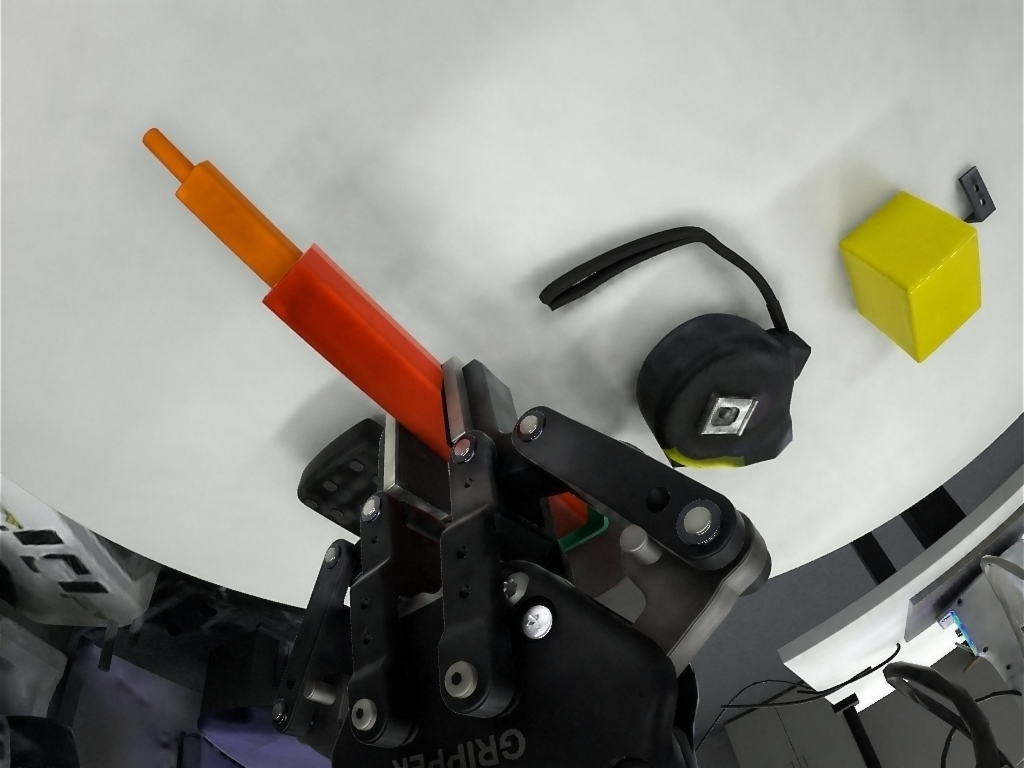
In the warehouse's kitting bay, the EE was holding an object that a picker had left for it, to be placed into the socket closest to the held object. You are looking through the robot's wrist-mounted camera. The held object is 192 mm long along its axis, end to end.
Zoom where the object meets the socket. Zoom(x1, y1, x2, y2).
zoom(530, 450, 660, 580)
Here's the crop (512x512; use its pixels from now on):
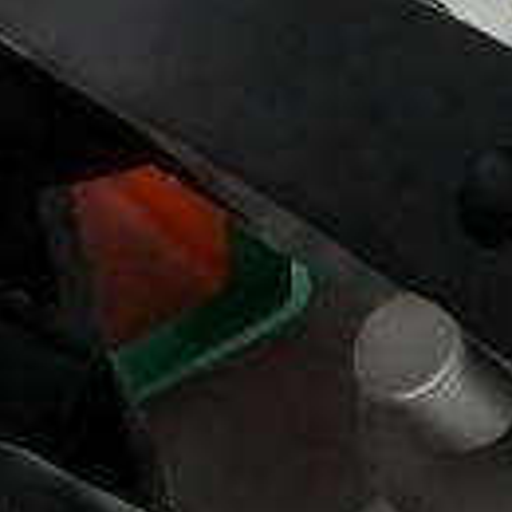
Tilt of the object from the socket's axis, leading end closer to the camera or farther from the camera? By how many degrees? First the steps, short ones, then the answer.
If it were straight, the object would be seen about 43° from end-on
It's seen about 47° from end-on
Its tail end leans 47 - 43 = 4° farther from the camera, so its leading end points closer to the camera
So: 4° closer
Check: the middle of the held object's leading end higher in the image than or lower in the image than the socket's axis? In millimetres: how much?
2.1 mm lower
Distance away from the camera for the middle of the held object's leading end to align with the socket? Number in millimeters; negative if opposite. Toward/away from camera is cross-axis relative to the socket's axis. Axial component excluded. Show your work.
Leading end at (141, 264), socket at (180, 268)
Gap along the axis ≈ 2.5 mm
Pushed straight in, it lands at (154, 275)
Its miss has a component of 16.1 px farther from the camera
Scale that way ≈ 7.37 px/mm
Offset = 16.1 / 7.37 = 2.2 mm
So: -2.2
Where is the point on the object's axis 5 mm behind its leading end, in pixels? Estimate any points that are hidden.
(112, 241)
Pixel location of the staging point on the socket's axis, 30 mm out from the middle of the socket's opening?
(4, 126)
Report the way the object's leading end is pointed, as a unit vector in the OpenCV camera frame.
[0.62, 0.62, 0.48]
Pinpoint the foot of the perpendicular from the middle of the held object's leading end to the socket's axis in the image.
(167, 258)
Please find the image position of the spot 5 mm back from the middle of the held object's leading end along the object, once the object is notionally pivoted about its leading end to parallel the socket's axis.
(113, 243)
